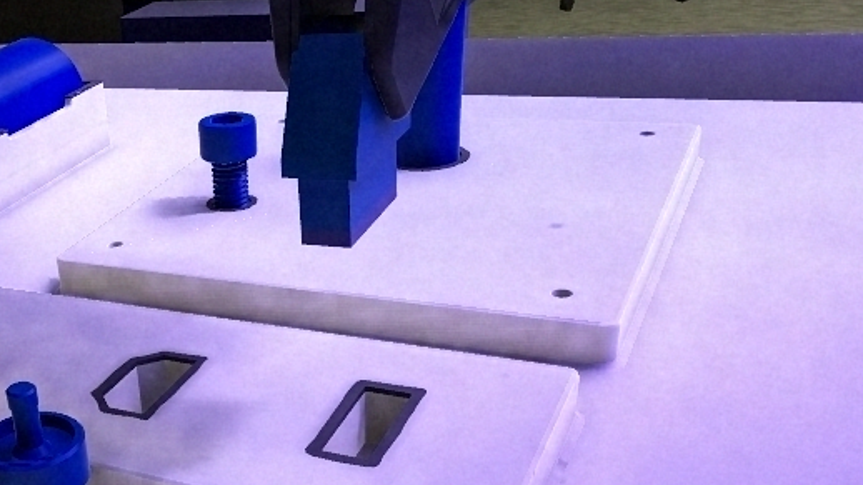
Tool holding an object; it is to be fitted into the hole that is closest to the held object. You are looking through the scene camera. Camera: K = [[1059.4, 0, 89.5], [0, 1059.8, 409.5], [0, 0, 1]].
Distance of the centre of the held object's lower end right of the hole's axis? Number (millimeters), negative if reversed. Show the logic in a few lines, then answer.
Lower end at [350, 219], hole at [366, 420]
Gap along the axis ≈ 30.6 mm
Pushed straight in, it lands at [352, 414]
Its miss has a component of 14.1 px left
Scale that way ≈ 6.98 px/mm
Offset = 14.1 / 6.98 = 2.0 mm
Answer: -2.0
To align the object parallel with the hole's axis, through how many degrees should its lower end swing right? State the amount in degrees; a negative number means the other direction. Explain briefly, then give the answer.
Lower end at [350, 219]
20 mm back along its center line: [346, 68]
If it were straight, that would be at [349, 68]
The difference has a component of 3.5 px left
At about 8.27 px/mm, that's 3.5 / 8.27 = 0.4 mm
Its rear end leans asin(0.4 / 20) = 1° that way, so its lower end points right
Answer: -1
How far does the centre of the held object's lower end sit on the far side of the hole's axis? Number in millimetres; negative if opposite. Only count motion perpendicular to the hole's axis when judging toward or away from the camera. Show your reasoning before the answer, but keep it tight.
Lower end at [350, 219], hole at [366, 420]
Gap along the axis ≈ 30.6 mm
Pushed straight in, it lands at [352, 414]
Its miss has a component of 6.7 px away from the camera
Scale that way ≈ 3.54 px/mm
Offset = 6.7 / 3.54 = 1.9 mm
Answer: 1.9
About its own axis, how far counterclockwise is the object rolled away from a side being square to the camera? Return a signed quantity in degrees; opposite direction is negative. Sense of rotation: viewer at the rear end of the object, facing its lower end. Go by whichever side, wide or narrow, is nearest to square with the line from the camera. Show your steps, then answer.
Across its lower end, its midline runs from [327, 218] to [375, 221]
Square to the camera, that would run from [325, 221] to [376, 217]
So it's rolled about 21° clockwise
Answer: -21
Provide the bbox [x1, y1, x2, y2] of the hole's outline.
[317, 385, 413, 460]
